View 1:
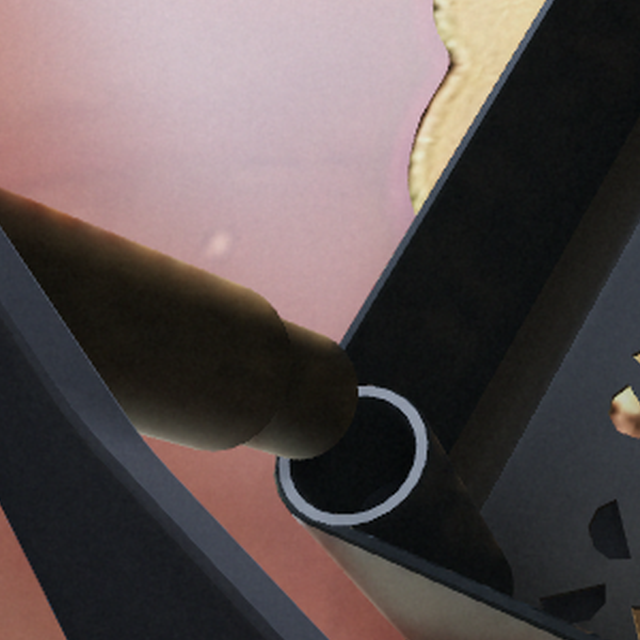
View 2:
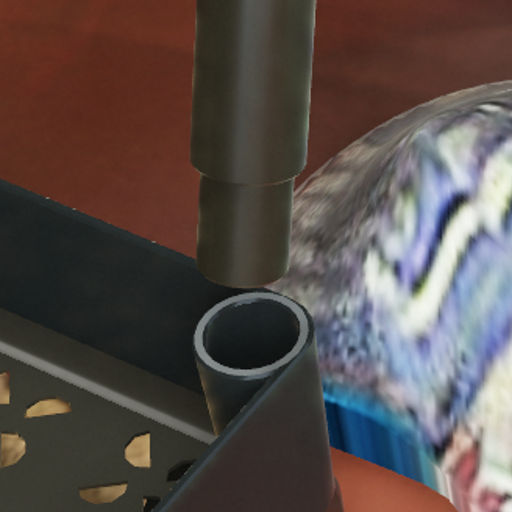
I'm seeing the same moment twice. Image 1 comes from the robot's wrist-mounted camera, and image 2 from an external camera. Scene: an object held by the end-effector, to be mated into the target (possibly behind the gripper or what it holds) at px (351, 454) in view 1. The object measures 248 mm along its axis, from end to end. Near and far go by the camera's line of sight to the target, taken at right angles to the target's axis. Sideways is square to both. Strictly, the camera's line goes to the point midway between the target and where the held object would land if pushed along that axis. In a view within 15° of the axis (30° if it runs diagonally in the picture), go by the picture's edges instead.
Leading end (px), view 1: (303, 395)
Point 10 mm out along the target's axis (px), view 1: (319, 409)
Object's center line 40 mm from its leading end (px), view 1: (87, 322)
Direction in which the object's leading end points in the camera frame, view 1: [0.61, 0.30, 0.73]
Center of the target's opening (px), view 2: (251, 333)
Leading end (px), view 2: (242, 268)
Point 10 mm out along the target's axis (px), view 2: (241, 286)
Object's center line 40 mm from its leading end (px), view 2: (255, 13)
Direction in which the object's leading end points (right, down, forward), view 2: [-0.07, 0.90, 0.44]
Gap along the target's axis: 13.4 mm
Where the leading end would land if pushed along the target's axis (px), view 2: (254, 332)
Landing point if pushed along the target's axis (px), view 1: (347, 456)
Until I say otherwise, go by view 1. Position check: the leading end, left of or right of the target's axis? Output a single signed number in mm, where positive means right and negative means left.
-0.5
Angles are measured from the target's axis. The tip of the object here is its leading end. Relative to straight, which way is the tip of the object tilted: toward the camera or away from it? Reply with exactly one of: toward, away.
away
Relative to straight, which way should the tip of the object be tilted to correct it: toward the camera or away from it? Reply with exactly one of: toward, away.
toward
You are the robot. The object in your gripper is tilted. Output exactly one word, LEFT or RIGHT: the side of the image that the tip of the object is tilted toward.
RIGHT
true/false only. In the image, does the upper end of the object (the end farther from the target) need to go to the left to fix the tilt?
false
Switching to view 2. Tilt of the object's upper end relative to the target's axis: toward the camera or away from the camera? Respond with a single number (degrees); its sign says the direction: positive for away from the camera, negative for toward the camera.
17
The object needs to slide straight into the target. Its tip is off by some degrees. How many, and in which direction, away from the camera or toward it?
17 degrees, toward the camera.
